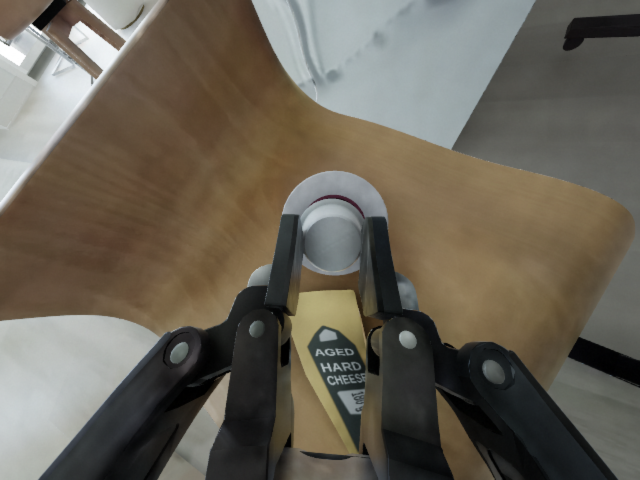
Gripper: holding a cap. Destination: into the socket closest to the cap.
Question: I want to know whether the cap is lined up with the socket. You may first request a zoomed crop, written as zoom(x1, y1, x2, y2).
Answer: zoom(270, 160, 420, 310)
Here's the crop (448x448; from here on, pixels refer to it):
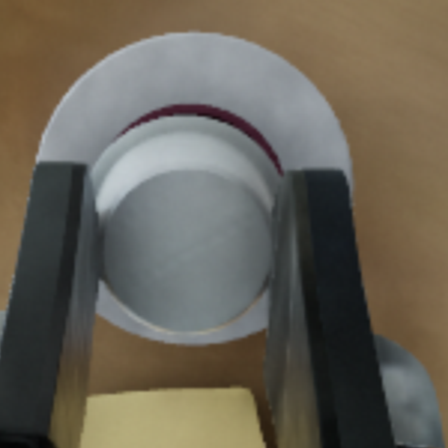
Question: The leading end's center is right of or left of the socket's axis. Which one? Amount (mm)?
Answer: Left, 0.3 mm
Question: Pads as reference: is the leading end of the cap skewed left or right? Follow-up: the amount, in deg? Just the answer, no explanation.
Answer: Left, 1°
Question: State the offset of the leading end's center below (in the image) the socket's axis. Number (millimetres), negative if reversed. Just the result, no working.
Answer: -1.7
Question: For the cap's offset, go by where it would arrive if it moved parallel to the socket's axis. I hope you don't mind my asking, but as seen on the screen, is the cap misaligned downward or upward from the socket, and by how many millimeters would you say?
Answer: Upward, 1.7 mm
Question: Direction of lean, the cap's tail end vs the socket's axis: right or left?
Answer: Right
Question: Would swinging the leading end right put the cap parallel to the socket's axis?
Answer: Yes
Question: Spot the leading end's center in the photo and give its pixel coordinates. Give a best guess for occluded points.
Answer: (183, 221)
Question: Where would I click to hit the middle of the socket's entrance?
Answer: (189, 202)
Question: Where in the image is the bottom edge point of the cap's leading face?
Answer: (182, 319)
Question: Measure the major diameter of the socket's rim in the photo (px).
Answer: 175 px
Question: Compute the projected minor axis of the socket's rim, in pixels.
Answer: 170 px
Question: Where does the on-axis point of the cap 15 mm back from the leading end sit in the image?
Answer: (186, 241)
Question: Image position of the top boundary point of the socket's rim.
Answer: (191, 112)
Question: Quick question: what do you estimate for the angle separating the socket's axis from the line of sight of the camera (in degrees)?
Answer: 13°
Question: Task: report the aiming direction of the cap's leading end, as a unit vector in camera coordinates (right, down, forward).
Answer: [0.03, -0.24, 0.97]
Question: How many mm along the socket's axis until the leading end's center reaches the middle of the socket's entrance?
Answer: Can't tell exactly from nearly end-on: roughly 17 to 31 mm. A look from the side would settle it.
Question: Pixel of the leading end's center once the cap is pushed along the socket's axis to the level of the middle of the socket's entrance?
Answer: (187, 194)
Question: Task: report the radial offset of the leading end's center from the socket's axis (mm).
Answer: 1.8 mm
